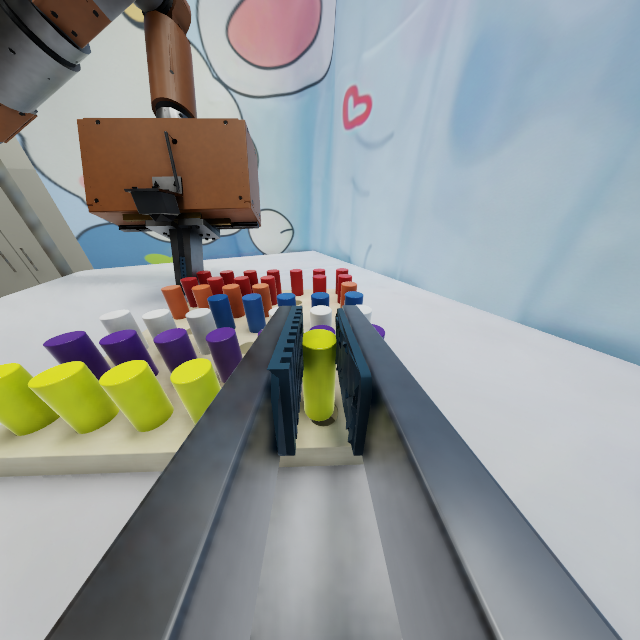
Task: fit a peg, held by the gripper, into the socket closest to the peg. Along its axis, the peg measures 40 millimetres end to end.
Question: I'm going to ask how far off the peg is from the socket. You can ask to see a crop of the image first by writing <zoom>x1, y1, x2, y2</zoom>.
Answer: <zoom>260, 310, 390, 440</zoom>
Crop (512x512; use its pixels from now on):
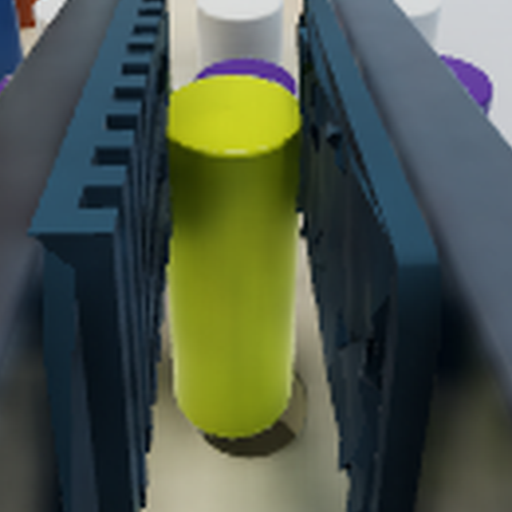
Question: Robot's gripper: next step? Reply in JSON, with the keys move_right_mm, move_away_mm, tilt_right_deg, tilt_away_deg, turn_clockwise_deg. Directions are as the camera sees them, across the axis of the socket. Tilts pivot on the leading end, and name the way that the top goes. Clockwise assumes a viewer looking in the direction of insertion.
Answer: {"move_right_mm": 1.9, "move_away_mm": -1.8, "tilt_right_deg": -1, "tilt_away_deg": -1, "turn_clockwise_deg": 0}
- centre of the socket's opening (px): (249, 400)
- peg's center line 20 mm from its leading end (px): (232, 264)
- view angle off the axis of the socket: 35.2°
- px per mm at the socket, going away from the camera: 7.5
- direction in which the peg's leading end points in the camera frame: [0.00, 0.89, 0.46]
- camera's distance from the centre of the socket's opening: 10.0 cm
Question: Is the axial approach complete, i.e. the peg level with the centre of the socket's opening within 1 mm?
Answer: yes
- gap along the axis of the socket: 0.4 mm
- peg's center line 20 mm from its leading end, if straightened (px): (230, 267)
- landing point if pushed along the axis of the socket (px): (233, 387)
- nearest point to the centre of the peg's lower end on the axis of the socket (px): (249, 398)
